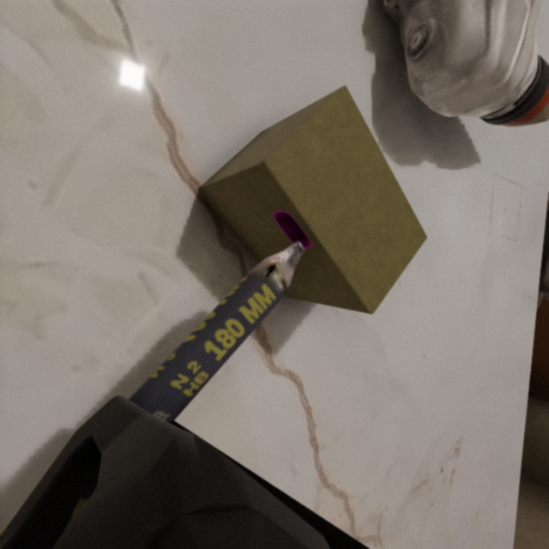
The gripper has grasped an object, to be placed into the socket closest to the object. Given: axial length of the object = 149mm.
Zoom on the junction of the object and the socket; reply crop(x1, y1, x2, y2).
crop(180, 140, 420, 380)
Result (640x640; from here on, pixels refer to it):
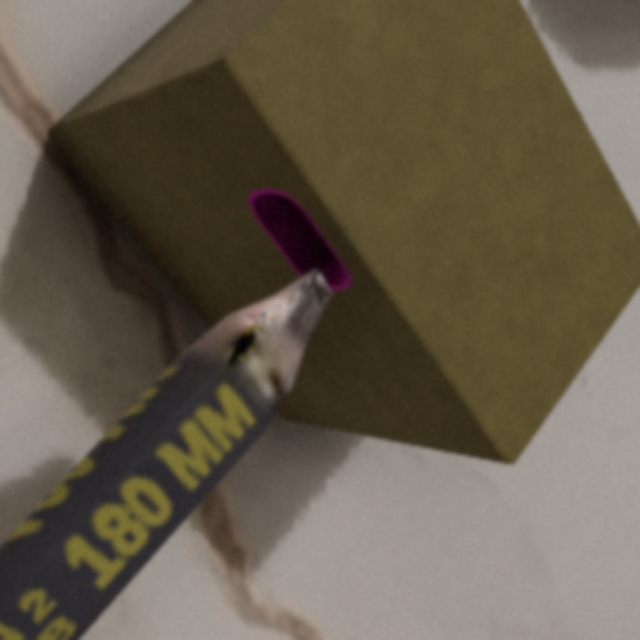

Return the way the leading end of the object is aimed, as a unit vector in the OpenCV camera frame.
[0.64, -0.70, 0.32]

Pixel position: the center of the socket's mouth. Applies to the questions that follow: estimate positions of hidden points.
(299, 241)

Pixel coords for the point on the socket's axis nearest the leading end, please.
(268, 275)

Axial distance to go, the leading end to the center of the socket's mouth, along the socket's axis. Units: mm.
6.7 mm

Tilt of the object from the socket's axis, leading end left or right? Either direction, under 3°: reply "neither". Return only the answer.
neither

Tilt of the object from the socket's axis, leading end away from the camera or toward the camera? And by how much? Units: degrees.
Toward, 1°

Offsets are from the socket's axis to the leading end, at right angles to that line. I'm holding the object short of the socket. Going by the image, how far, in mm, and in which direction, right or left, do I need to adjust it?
5.7 mm, left

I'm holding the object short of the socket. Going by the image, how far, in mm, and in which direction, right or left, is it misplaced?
5.7 mm, right

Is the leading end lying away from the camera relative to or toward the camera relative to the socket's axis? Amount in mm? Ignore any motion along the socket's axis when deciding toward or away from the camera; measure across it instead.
Toward, 9.3 mm

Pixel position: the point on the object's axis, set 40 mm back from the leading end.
(96, 529)

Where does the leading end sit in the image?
(323, 281)

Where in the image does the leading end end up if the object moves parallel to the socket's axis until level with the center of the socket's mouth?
(355, 245)

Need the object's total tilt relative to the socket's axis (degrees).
2°
